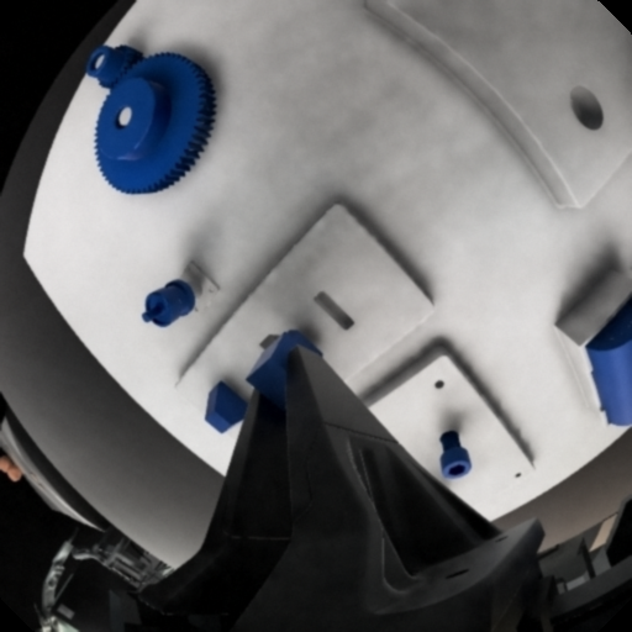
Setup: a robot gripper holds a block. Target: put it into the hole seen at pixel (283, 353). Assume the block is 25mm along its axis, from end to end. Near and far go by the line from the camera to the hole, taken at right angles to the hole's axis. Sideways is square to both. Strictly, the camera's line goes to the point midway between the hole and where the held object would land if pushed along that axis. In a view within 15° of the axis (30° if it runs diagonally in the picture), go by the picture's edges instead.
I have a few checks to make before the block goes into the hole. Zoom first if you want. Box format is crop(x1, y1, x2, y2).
crop(240, 270, 380, 410)
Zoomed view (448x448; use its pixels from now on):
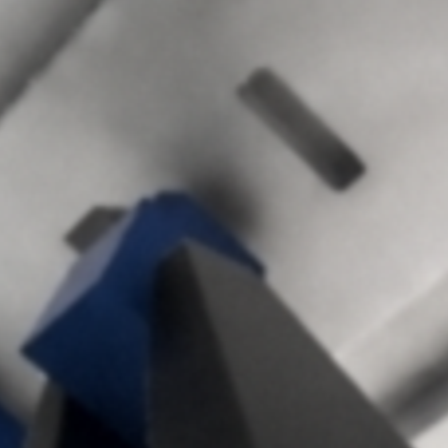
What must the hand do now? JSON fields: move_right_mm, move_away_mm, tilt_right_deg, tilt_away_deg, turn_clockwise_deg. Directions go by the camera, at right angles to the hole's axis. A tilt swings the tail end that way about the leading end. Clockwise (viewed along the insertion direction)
{"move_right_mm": -5.5, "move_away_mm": 8.8, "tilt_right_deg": -2, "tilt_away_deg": -2, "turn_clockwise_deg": 0}
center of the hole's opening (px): (141, 266)
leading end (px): (201, 251)
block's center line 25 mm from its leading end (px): (145, 390)
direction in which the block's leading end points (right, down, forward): [0.17, -0.41, 0.90]
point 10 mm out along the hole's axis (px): (117, 309)
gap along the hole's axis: 4.7 mm
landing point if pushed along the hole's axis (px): (210, 232)
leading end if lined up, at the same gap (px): (130, 286)
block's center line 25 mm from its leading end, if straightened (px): (141, 382)
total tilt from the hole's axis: 2 degrees
